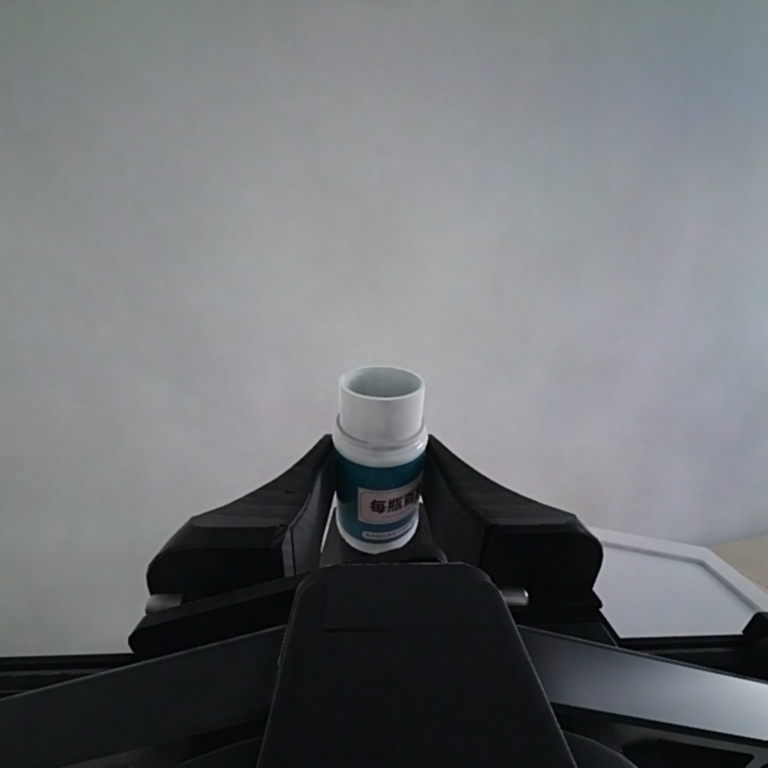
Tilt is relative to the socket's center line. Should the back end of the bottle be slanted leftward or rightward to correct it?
It should be slanted leftward.

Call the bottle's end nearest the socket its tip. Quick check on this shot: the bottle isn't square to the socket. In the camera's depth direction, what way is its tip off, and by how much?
Toward the camera, 6°
